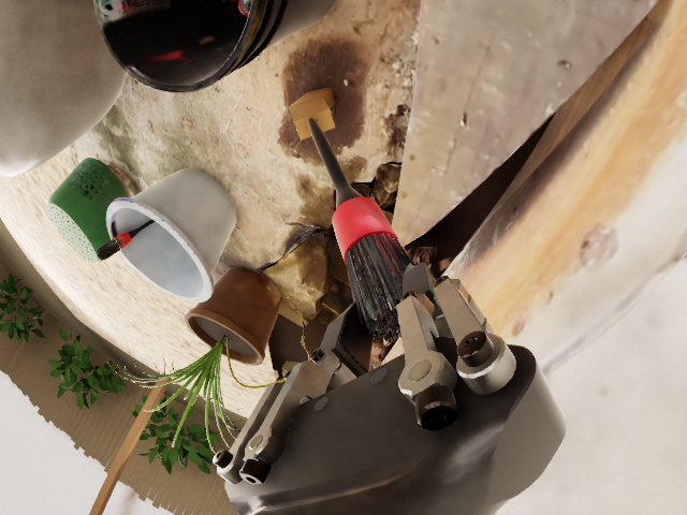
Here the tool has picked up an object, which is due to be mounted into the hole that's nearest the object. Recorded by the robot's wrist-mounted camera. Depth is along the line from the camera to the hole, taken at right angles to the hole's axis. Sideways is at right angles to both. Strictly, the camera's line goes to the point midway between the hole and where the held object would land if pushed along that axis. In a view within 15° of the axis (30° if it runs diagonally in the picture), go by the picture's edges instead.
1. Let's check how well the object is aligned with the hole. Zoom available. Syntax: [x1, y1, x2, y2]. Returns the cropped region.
[260, 50, 370, 160]
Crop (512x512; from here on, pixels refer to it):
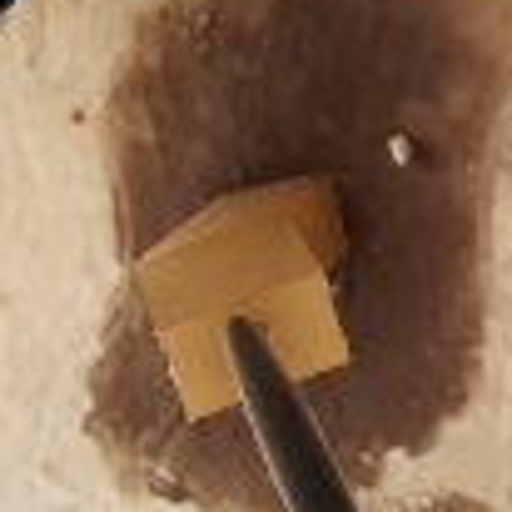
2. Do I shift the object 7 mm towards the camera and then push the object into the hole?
Not yet. That move goes the wrong way. Tilt the object's rear end 4° towards the camera, pivoting on its leading end. Shift the object 7 mm away from the camera. Then push it straight in.
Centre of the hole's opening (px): [247, 343]
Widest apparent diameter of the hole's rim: 54 px
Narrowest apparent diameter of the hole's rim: 48 px
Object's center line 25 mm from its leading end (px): [260, 374]
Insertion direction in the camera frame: [-0.25, -0.70, 0.67]
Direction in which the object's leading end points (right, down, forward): [-0.27, -0.74, 0.62]
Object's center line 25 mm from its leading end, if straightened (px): [257, 367]
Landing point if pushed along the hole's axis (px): [232, 316]
